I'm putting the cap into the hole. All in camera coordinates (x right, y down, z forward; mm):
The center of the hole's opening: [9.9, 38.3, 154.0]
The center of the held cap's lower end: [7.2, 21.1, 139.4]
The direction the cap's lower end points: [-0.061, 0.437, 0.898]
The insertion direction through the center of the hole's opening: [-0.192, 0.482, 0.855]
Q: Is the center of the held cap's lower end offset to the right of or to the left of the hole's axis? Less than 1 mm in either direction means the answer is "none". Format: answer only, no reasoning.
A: left
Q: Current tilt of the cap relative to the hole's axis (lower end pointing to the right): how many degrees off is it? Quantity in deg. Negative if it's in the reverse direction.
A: 8
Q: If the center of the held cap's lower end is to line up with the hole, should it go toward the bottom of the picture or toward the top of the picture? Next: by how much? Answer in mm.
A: 7.8 mm down
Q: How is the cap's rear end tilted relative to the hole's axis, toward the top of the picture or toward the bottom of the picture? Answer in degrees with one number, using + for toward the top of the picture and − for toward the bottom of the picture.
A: -3
